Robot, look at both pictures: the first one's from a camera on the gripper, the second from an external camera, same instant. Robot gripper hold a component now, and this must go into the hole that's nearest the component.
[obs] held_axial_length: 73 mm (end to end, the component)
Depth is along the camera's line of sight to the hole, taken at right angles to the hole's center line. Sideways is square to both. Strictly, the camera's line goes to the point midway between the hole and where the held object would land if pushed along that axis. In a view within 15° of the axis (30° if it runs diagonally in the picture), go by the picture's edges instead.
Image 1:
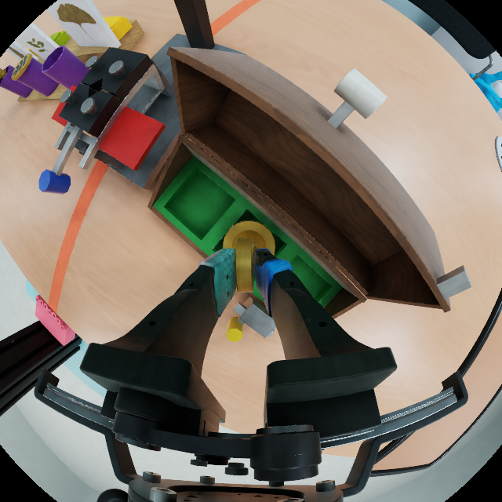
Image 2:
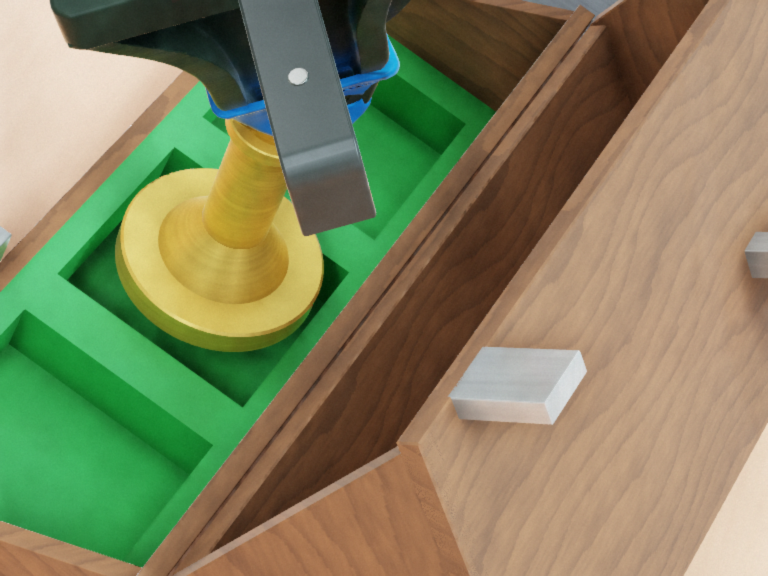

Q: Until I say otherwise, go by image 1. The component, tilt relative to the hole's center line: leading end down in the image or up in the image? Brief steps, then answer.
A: Leading end at (249, 245)
50 mm back along its center line: (246, 260)
If it were straight, that would be at (248, 254)
The difference has a component of 6.6 px down in the image
At about 1.78 px/mm, that's 6.6 / 1.78 = 3.7 mm
Its rear end leans asin(3.7 / 50) = 4° that way, so its leading end points up in the image
Answer: Up

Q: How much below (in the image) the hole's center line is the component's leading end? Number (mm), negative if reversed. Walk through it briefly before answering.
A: Leading end at (249, 245), hole at (249, 246)
Gap along the axis ≈ 2.0 mm
Pushed straight in, it lands at (249, 245)
Its miss has a component of 1.5 px up in the image
Scale that way ≈ 1.26 px/mm
Offset = 1.5 / 1.26 = 1.2 mm
Answer: -1.2

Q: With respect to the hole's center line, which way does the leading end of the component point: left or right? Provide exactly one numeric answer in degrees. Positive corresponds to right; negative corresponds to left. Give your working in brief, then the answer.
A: Leading end at (249, 245)
50 mm back along its center line: (246, 260)
If it were straight, that would be at (248, 254)
The difference has a component of 2.2 px left
At about 1.8 px/mm, that's 2.2 / 1.8 = 1.2 mm
Its rear end leans asin(1.2 / 50) = 1° that way, so its leading end points right
Answer: 1
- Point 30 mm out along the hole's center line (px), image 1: (248, 251)
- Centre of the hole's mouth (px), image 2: (207, 273)
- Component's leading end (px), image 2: (216, 267)
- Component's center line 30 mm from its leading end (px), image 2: (255, 171)
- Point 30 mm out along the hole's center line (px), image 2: (258, 181)
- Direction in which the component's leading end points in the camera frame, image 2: [-0.29, 0.58, 0.76]
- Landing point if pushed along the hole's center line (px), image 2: (213, 273)

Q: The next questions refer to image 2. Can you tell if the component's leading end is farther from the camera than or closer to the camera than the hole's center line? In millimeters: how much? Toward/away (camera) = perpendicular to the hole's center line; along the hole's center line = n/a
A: Farther, 0.7 mm

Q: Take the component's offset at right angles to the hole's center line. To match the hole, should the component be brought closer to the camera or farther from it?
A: Closer
